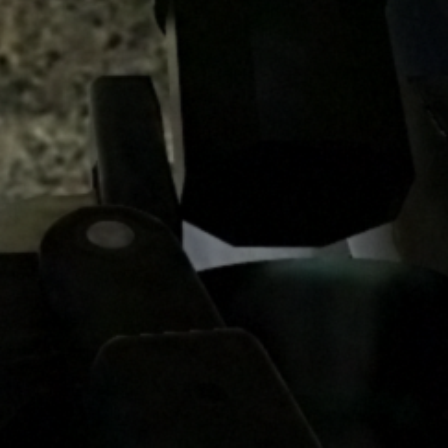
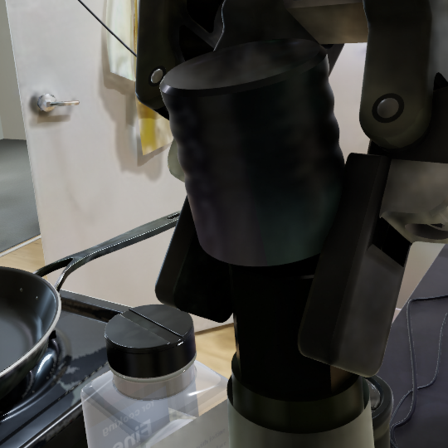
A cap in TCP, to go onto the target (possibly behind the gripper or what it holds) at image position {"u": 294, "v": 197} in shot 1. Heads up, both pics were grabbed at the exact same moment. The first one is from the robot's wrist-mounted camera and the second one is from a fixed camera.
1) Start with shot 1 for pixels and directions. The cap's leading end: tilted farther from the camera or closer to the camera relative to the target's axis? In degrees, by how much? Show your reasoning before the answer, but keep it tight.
If it were straight, the cap would be seen about 67° from end-on
It's seen about 78° from end-on
Its tail end leans 78 - 67 = 11° farther from the camera, so its leading end points closer to the camera
So: 11 degrees closer

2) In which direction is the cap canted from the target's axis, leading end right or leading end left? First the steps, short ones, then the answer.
Leading end at [302, 293]
10 mm back along its center line: [311, 394]
If it were straight, that would be at [314, 389]
The difference has a component of 3.3 px left
At about 10.02 px/mm, that's 3.3 / 10.02 = 0.3 mm
Its tail end leans asin(0.3 / 10) = 2° that way, so its leading end points right
So: right

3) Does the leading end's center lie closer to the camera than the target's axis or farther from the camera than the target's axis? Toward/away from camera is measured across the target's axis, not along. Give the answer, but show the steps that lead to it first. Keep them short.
Shot 1: leading end at [302, 293], target at [294, 197]
Shot 2: leading end at [273, 222], target at [287, 255]
Let g be the gap along the axis, d the offset away from shot 1's camera, and s the offset to the right in shot 1
s ≈ -0.4 mm
In shot 1 it looks 9.8 mm out along the axis: 0.89 g + 0.45 d = 9.8
In shot 2 it looks 6.4 mm out along the axis: 0.92 g - 0.35 d - 0.16 s = 6.4
Solving: g = 8.7 mm, d = 4.7 mm
So: farther
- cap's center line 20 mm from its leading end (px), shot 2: [254, 131]
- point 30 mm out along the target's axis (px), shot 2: [277, 114]
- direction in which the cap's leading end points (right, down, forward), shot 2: [0.24, 0.92, 0.32]
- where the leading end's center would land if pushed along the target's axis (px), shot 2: [276, 263]
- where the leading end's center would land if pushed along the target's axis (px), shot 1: [293, 217]

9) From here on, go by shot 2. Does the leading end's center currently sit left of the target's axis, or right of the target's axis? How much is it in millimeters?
2.3 mm left

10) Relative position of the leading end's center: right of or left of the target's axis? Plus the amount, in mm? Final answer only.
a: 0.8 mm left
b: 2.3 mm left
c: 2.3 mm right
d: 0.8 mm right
b
